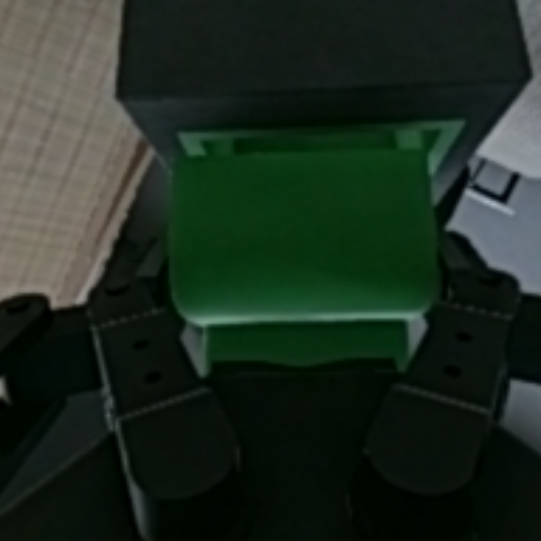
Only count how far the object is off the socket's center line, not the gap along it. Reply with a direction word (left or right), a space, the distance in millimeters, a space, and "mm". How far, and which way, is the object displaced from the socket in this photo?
left 5.6 mm

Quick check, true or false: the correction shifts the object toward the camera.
False
